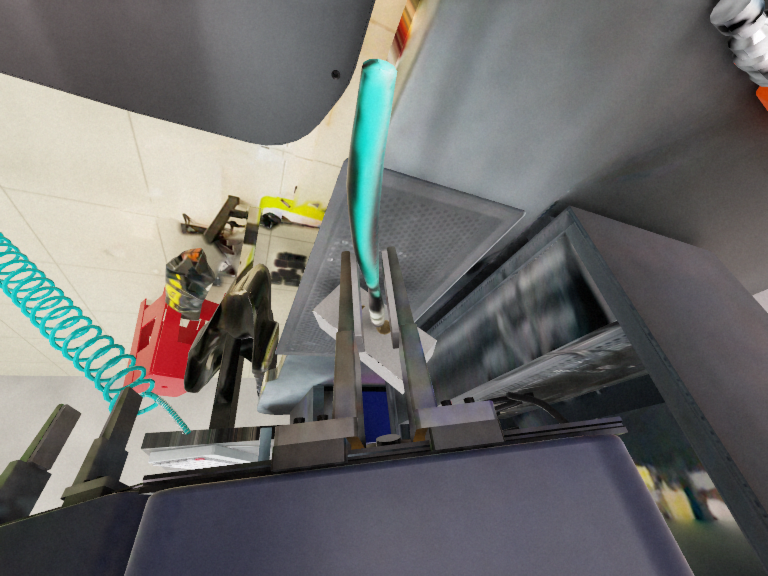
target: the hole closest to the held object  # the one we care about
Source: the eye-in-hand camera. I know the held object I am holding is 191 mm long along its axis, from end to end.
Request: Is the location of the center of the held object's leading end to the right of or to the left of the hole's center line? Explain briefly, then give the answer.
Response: Leading end at (377, 321), hole at (384, 327)
Gap along the axis ≈ 7.5 mm
Pushed straight in, it lands at (378, 325)
Its miss has a component of 6.0 px left
Scale that way ≈ 1.2 px/mm
Offset = 6.0 / 1.2 = 5.0 mm
Final answer: left
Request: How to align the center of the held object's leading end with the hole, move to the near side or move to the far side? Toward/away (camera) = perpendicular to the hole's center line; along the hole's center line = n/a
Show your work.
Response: Leading end at (377, 321), hole at (384, 327)
Gap along the axis ≈ 7.5 mm
Pushed straight in, it lands at (378, 325)
Its miss has a component of 2.4 px to the far side
Scale that way ≈ 1.09 px/mm
Offset = 2.4 / 1.09 = 2.2 mm
Final answer: near side
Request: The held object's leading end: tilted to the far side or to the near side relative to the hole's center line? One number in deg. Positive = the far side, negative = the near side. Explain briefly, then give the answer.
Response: Leading end at (377, 321)
50 mm back along its center line: (377, 296)
If it were straight, that would be at (374, 288)
The difference has a component of 8.6 px to the near side
At about 1.26 px/mm, that's 8.6 / 1.26 = 6.8 mm
Its rear end leans asin(6.8 / 50) = 8° that way, so its leading end points to the far side
Final answer: 8
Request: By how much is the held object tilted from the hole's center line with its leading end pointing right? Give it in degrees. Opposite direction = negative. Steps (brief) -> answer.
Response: Leading end at (377, 321)
50 mm back along its center line: (377, 296)
If it were straight, that would be at (374, 288)
The difference has a component of 1.7 px right
At about 1.49 px/mm, that's 1.7 / 1.49 = 1.1 mm
Its rear end leans asin(1.1 / 50) = 1° that way, so its leading end points left
Final answer: -1
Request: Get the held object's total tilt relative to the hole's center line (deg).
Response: 8
